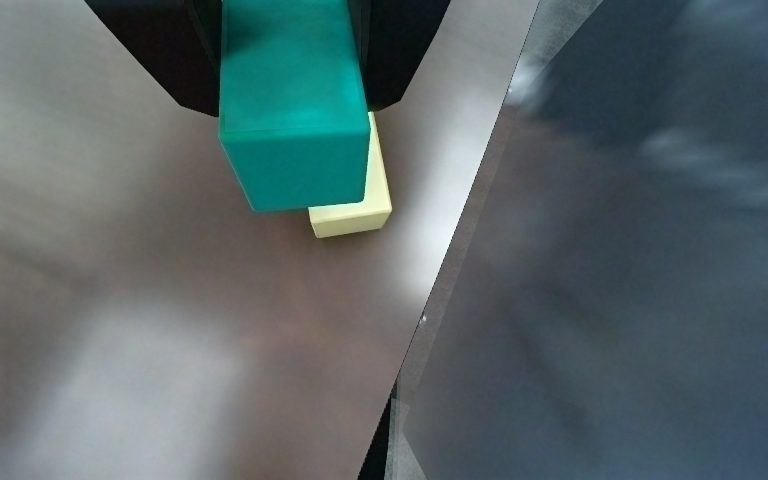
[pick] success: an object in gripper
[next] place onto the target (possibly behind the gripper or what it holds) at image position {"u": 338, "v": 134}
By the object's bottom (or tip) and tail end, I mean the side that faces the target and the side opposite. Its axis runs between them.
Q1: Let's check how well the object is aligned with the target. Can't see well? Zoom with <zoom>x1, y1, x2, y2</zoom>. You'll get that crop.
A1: <zoom>80, 0, 520, 440</zoom>
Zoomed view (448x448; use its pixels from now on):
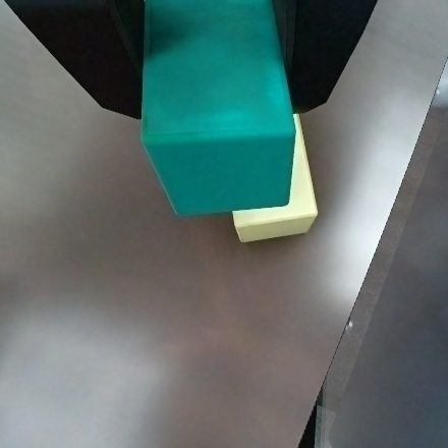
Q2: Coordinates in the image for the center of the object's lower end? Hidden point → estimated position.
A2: [226, 122]
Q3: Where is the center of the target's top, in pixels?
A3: [262, 137]
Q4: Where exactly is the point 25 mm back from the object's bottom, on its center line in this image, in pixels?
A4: [214, 43]
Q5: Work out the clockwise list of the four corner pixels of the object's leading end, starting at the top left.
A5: [172, 51], [264, 48], [290, 207], [175, 218]
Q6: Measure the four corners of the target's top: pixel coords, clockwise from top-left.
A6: [208, 61], [288, 55], [319, 215], [234, 228]
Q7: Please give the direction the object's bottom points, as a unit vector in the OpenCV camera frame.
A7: [-0.09, 0.42, 0.90]
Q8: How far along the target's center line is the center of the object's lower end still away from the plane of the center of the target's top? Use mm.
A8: 19.6 mm
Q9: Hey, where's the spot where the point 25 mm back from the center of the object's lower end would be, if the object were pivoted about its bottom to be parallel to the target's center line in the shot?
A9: [215, 66]
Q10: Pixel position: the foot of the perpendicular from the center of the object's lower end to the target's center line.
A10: [263, 106]
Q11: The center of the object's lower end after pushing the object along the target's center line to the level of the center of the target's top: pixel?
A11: [231, 150]
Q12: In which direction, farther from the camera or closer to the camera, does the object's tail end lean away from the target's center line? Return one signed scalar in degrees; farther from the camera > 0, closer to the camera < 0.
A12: 15
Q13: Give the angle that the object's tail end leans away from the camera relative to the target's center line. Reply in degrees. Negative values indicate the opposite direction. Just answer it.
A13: 15
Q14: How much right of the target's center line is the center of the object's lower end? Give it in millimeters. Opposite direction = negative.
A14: -11.0
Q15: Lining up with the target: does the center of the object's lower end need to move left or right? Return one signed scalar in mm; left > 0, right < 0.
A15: -11.0
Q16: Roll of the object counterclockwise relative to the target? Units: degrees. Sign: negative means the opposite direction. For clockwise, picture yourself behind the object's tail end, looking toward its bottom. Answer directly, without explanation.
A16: -3
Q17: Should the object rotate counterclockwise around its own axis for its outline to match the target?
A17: Yes
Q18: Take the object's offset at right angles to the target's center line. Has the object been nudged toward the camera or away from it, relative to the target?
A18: Toward it
